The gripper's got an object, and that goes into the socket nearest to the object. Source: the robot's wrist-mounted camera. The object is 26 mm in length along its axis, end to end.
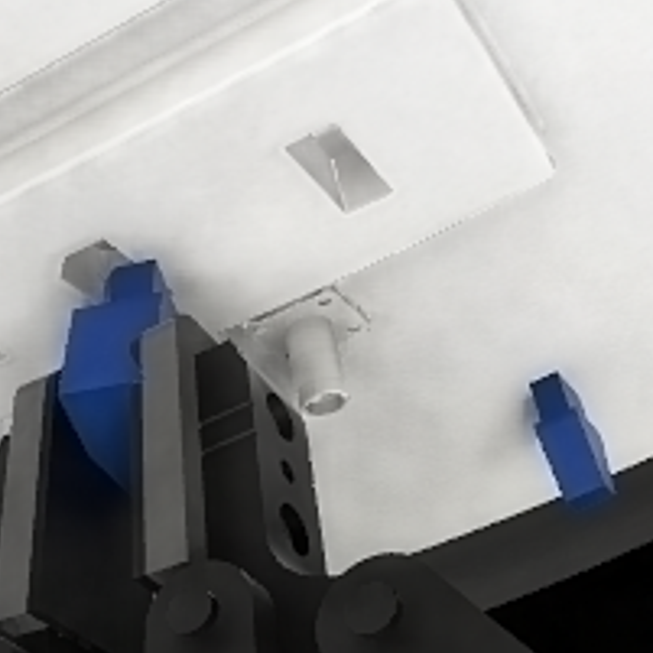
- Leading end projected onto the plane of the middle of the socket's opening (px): (142, 276)
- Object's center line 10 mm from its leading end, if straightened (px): (154, 369)
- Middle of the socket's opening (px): (111, 281)

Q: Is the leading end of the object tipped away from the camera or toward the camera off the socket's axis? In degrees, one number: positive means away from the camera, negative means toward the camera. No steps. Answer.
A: 18

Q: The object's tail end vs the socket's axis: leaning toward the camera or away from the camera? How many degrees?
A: Toward, 18°
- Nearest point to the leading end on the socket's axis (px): (115, 313)

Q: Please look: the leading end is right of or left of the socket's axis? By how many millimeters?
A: Right, 4.4 mm

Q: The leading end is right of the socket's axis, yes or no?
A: Yes

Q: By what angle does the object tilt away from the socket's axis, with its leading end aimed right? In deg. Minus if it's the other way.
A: 9

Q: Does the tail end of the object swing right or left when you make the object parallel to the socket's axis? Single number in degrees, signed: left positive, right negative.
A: -9
